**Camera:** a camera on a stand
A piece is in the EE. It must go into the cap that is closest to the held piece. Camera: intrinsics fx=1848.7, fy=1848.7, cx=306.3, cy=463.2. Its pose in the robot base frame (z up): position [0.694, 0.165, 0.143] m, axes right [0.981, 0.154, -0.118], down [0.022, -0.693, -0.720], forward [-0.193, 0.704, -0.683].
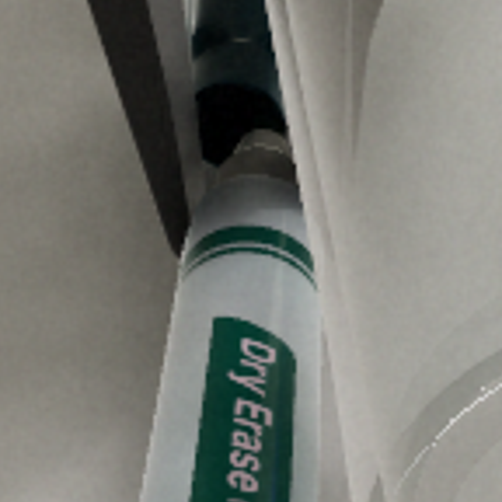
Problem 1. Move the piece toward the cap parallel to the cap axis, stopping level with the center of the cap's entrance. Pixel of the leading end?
(267, 116)
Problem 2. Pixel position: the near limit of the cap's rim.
(236, 87)
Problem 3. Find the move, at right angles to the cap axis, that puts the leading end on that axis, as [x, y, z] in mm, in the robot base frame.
[-4.7, -0.6, -1.3]
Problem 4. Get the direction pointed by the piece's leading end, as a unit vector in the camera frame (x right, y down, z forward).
[0.03, -0.65, 0.76]
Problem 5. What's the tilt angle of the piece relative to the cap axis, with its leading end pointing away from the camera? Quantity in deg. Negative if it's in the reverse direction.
3
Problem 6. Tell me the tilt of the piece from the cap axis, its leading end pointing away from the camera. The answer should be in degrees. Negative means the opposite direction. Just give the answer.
3
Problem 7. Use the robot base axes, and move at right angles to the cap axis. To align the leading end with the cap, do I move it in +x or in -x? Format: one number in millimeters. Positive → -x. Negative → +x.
5
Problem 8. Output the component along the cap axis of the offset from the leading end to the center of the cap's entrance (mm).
2 mm
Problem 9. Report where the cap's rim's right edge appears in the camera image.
(280, 132)
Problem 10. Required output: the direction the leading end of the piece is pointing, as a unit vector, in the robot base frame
[-0.13, 0.99, -0.06]
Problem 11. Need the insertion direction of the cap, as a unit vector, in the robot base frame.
[-0.13, 0.99, -0.01]
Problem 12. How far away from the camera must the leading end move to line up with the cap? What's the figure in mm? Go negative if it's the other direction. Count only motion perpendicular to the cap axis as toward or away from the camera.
2
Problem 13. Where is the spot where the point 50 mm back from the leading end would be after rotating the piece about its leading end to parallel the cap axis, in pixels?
(247, 371)
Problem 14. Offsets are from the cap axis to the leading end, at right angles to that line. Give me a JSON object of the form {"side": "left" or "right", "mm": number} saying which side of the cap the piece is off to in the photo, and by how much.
{"side": "right", "mm": 4}
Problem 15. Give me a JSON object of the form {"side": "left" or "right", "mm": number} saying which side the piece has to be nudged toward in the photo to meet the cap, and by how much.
{"side": "left", "mm": 4}
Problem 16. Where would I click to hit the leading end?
(266, 125)
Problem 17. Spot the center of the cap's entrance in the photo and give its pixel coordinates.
(233, 127)
